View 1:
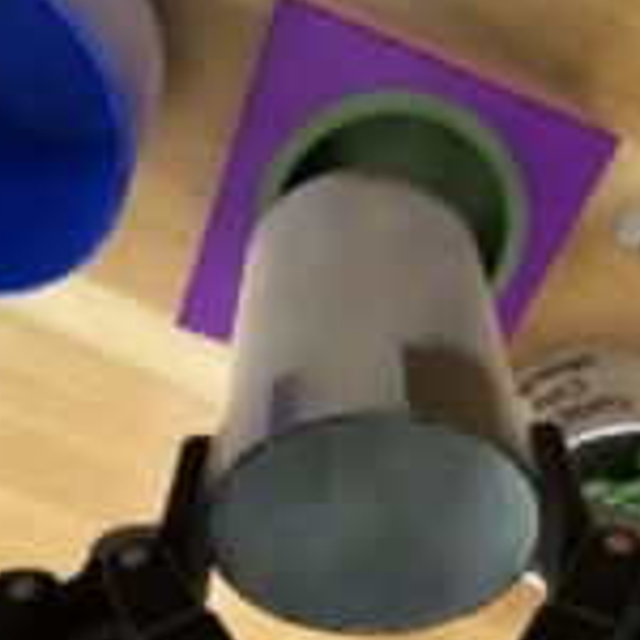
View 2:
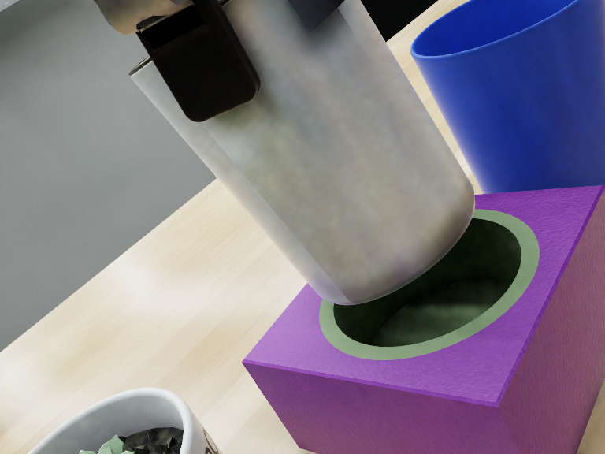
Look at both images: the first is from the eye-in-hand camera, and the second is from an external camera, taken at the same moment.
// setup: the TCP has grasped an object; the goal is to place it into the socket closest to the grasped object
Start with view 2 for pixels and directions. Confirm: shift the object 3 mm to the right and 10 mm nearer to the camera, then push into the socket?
No. Tilt the object's tail end 9° to the right and 3° nearer to the camera, pivoting on its leading end. Then make that move, and guide it straight in.
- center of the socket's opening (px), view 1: (390, 233)
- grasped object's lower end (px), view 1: (361, 270)
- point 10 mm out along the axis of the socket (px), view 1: (392, 247)
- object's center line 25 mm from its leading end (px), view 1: (364, 324)
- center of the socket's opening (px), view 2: (422, 276)
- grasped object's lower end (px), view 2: (395, 242)
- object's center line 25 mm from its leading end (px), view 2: (355, 188)
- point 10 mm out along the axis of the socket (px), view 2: (411, 253)
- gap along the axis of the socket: 11 mm
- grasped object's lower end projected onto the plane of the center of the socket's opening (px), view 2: (406, 266)
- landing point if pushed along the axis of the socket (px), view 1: (361, 256)

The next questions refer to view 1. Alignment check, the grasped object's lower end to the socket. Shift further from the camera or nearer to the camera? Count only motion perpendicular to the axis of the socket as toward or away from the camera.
nearer

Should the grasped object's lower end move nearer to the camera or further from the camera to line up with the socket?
nearer
